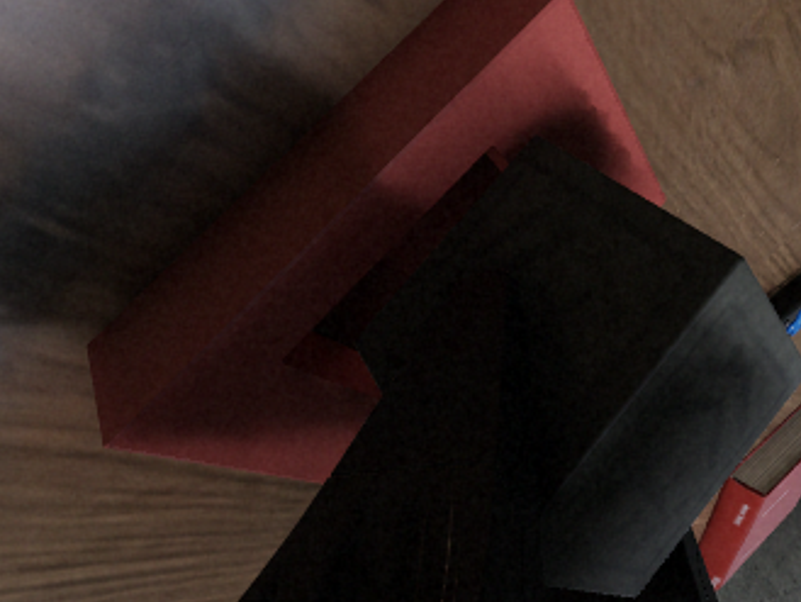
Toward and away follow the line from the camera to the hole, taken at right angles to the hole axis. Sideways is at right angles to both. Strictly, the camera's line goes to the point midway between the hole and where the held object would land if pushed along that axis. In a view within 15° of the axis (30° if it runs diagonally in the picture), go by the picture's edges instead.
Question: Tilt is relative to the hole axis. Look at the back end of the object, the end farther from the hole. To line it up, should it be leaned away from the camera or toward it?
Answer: Away
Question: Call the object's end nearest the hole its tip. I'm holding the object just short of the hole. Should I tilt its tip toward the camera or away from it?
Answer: Toward the camera.
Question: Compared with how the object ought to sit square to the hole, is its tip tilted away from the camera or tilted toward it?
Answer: Away from the camera
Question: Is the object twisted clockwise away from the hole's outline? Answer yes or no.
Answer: No
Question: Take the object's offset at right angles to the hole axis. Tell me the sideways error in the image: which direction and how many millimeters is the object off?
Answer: Right, 11.2 mm
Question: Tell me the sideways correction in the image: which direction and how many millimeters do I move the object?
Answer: Left, 11.2 mm
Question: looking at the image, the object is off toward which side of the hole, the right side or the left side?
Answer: the right side
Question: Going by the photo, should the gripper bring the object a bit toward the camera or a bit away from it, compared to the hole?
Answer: A bit away from the camera, 1.7 mm.
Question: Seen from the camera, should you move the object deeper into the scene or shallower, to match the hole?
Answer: Deeper
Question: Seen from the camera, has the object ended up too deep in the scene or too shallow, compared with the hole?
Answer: Too shallow
